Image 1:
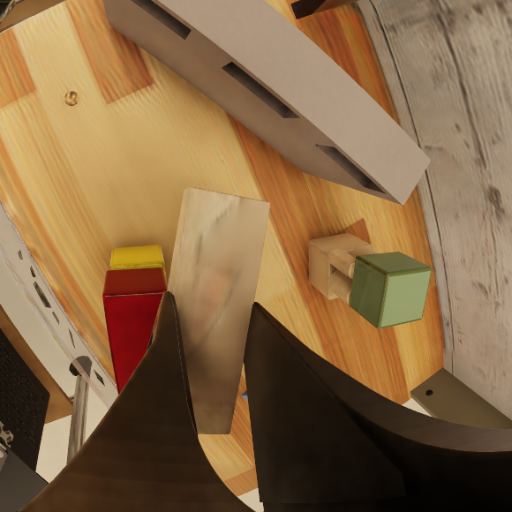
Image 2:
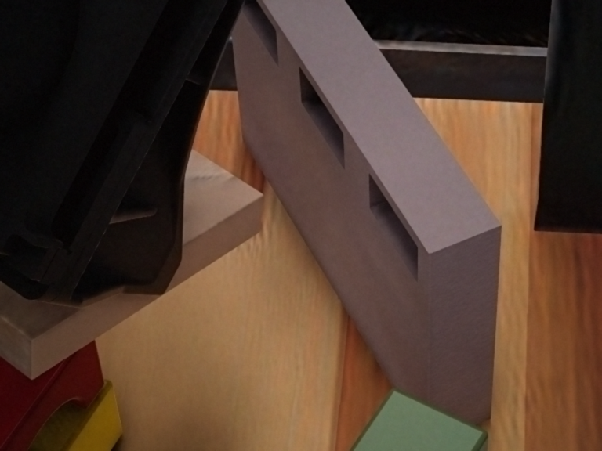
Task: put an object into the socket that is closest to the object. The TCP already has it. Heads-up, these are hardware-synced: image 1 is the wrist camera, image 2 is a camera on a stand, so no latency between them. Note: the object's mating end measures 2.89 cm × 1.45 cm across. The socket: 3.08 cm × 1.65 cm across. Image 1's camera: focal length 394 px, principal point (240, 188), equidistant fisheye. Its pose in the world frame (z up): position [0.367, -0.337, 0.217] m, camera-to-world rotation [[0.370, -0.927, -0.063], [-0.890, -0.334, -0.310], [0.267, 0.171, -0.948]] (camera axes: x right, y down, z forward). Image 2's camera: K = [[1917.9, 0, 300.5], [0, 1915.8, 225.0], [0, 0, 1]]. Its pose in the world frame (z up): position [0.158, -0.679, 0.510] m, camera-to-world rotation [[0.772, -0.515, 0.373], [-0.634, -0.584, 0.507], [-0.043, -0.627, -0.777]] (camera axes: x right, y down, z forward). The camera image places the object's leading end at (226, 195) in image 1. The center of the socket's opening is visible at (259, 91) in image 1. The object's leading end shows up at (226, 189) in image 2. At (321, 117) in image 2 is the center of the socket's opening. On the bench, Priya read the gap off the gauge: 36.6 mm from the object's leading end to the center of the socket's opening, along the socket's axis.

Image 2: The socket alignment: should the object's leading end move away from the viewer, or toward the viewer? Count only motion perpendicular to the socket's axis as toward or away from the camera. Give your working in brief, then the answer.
Image 2: leading end at (226, 189), socket at (321, 117)
Image 1: leading end at (226, 195), socket at (259, 91)
Let g be the gap along the axis, d the offset away from image 2's camera, and s the offset downward in image 2
s ≈ 9.9 mm
In image 2 it looks 33.3 mm out along the axis: 0.96 g + 0.26 d = 33.3
In image 1 it looks 12.1 mm across the axis (right is positive): -0.79 d + 0.62 s = 12.1
Solving: g = 36.7 mm, d = -7.5 mm
So: Away
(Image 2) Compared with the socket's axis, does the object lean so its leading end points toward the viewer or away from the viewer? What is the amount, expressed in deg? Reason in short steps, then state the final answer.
If it were straight, the object would be seen about 78° from end-on
It's seen about 54° from end-on
Its tail end leans 78 - 54 = 24° toward the viewer, so its leading end points away from the viewer
So: 24 deg away
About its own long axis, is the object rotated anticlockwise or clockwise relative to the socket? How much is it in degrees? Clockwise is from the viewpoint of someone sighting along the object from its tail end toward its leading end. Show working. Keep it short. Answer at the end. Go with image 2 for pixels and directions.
Across its leading end, its midline runs from (190, 166) to (262, 213)
Matched to the socket, that would run from (191, 163) to (262, 215)
So it's rolled about 4° anticlockwise
So: 4 deg anticlockwise
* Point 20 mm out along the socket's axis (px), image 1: (226, 136)
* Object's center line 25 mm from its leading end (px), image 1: (214, 264)
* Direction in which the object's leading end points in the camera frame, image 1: [0.17, -0.98, 0.11]
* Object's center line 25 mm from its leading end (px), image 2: (165, 226)
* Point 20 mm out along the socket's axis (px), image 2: (260, 140)
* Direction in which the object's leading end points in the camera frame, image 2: [0.66, -0.43, 0.61]
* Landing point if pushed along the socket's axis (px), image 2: (339, 146)
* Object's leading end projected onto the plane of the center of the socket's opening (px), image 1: (285, 113)
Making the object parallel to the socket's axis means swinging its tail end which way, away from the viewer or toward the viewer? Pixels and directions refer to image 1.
Away
